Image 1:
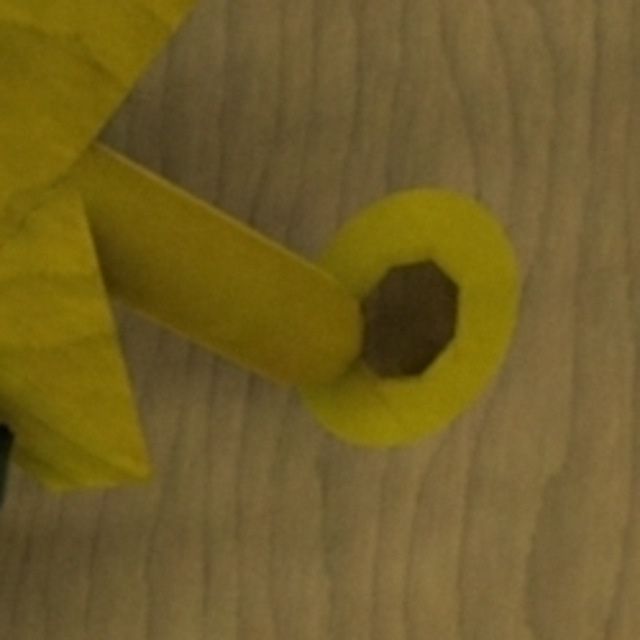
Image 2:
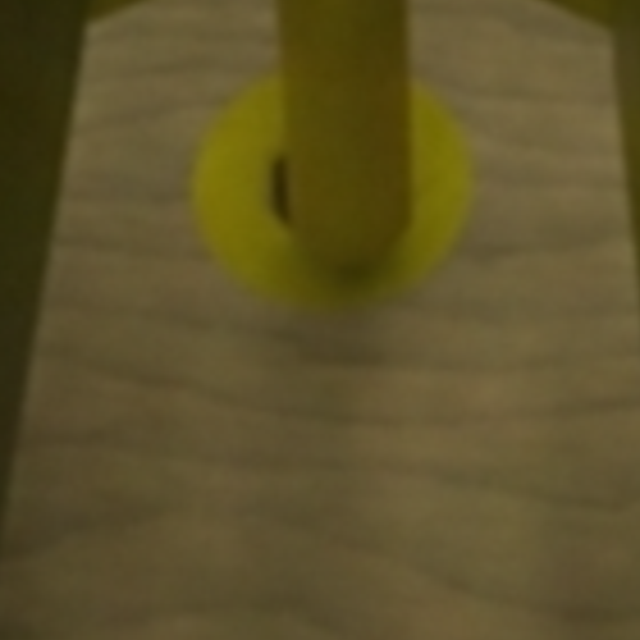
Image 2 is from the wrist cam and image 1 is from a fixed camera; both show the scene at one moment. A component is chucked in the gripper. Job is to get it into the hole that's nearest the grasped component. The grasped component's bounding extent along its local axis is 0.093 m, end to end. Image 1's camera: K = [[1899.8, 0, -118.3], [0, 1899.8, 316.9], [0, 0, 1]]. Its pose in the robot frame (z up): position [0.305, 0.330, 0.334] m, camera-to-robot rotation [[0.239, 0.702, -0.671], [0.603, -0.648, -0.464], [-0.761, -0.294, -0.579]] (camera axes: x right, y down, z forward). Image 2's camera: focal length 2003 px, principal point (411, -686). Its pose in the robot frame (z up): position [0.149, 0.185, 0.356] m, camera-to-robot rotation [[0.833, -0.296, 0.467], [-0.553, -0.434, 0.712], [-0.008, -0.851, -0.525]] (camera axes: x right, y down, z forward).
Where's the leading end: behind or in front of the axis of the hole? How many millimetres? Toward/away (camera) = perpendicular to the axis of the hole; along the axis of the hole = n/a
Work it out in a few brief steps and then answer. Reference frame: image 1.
Image 1: leading end at (326, 340), hole at (398, 316)
Image 2: leading end at (353, 225), hole at (332, 178)
Let g be the gap along the axis, d the offset away from image 1's camera, and s the offset downward in image 1
s ≈ 4.7 mm
In image 1 it looks 4.6 mm out along the axis: 0.65 g + 0.76 d - 0.02 s = 4.6
In image 2 it looks -3.7 mm out along the axis: 0.57 g - 0.68 d - 0.45 s = -3.7
Solving: g = 2.3 mm, d = 4.2 mm
=> behind, 4.2 mm
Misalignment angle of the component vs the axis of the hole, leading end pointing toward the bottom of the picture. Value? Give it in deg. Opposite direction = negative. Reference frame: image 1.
2
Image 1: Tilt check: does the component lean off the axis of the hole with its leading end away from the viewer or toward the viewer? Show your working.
If it were straight, the component would be seen about 42° from end-on
It's seen about 40° from end-on
Its back end leans 42 - 40 = 2° toward the viewer, so its leading end points away from the viewer
=> away
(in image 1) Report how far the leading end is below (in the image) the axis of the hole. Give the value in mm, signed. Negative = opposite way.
4.7
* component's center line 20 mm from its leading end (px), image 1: (189, 267)
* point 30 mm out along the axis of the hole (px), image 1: (171, 205)
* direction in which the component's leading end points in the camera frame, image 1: [0.72, 0.31, 0.62]
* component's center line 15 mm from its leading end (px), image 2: (347, 100)
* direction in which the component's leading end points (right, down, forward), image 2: [0.02, 0.88, 0.47]
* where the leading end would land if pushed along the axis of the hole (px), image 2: (354, 242)
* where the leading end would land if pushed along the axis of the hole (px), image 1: (341, 347)
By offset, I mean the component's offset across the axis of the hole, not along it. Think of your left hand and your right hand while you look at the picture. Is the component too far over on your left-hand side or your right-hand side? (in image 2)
It's too far over on the right-hand side.
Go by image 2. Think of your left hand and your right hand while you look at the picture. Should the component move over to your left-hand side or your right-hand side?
It should move over to the left-hand side.
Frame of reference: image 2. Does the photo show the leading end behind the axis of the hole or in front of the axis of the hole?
in front
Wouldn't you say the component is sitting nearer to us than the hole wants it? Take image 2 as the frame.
Yes
